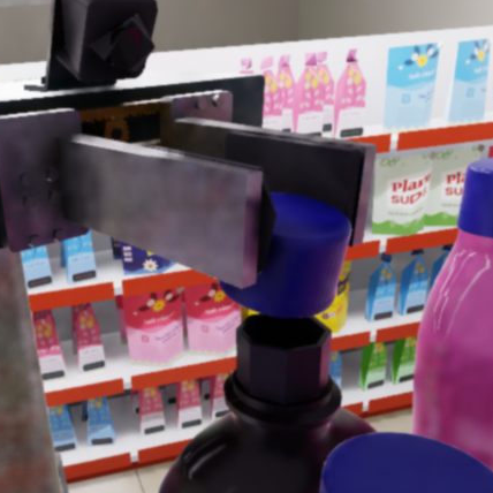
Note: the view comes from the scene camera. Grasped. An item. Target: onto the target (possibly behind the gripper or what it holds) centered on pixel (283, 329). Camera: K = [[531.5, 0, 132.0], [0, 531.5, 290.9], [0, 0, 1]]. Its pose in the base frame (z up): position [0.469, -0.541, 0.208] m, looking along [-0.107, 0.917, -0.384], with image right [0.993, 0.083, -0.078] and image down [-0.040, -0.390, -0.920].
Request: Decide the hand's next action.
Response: Swing the item's rear end 10° to the left and 8° away from the viewer, pivoting on its bottom. Move the item 2.5 mm to the right and 1.7 mm toward the viewer. Then push it straight on.
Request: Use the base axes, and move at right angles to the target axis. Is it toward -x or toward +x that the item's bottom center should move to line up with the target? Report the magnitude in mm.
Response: 2.1 mm +x
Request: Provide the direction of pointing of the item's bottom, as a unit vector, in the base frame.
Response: [-0.14, 0.17, -0.97]
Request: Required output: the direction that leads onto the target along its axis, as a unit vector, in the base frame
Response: [0.00, 0.00, -1.00]
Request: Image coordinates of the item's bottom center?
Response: (274, 284)
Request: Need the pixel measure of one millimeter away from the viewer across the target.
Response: 1.8
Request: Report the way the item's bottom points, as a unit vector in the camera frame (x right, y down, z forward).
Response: [-0.05, 0.83, 0.55]
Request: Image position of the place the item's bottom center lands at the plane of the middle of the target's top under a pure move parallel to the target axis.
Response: (273, 326)
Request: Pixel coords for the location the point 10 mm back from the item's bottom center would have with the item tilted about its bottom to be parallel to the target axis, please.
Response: (275, 246)
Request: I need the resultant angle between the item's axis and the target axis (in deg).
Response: 13
